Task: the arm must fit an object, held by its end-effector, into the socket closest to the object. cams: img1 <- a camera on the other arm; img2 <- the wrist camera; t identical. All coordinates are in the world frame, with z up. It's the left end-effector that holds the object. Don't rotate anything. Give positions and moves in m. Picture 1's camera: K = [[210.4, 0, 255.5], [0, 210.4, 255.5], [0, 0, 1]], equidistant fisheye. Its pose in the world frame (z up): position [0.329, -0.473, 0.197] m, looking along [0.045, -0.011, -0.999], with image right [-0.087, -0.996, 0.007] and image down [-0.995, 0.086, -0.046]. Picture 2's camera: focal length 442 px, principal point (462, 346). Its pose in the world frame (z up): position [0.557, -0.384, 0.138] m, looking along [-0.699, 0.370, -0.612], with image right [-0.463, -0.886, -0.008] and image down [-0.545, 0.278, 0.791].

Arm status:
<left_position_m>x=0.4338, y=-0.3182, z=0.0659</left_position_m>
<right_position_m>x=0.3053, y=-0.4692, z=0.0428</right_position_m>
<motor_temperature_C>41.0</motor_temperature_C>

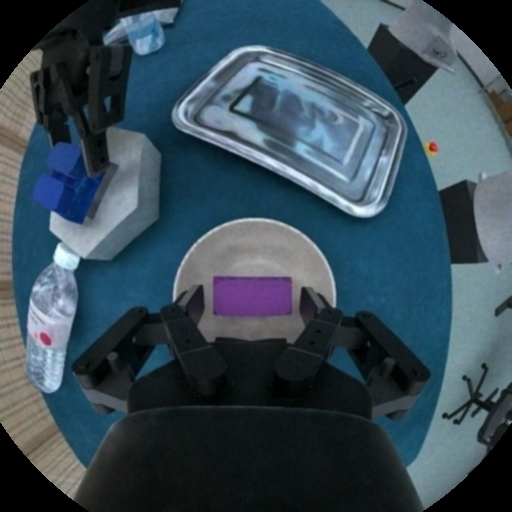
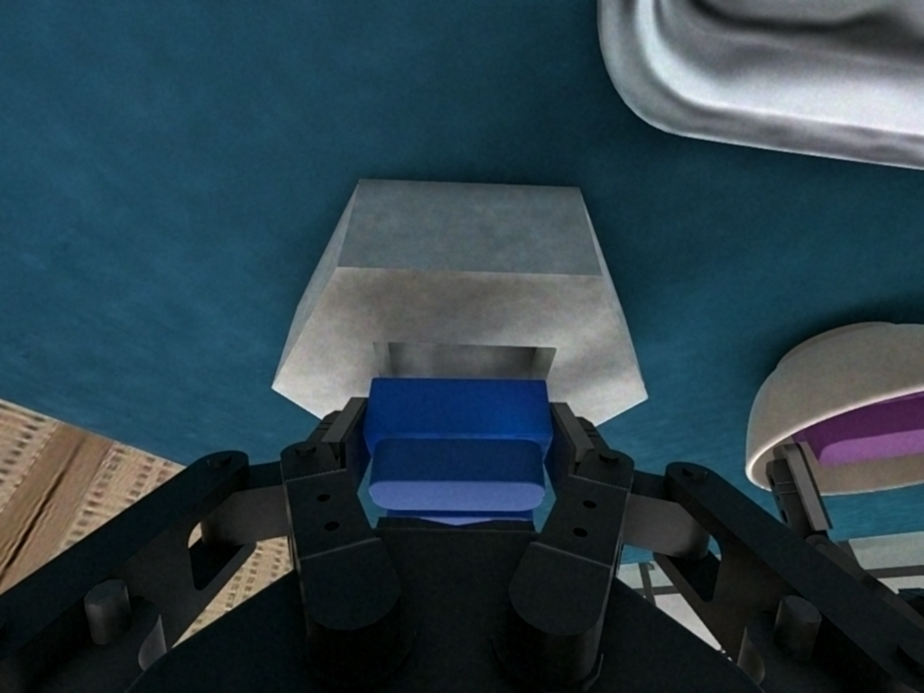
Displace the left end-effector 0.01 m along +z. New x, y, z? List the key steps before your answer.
Now at x=0.4338, y=-0.3182, z=0.0659
Move by x=0.0000, y=0.0000, z=0.0100
x: 0.4338 + 0.0000 = 0.4338
y: -0.3182 + 0.0000 = -0.3182
z: 0.0659 + 0.0100 = 0.0759
So: x=0.4338, y=-0.3182, z=0.0759
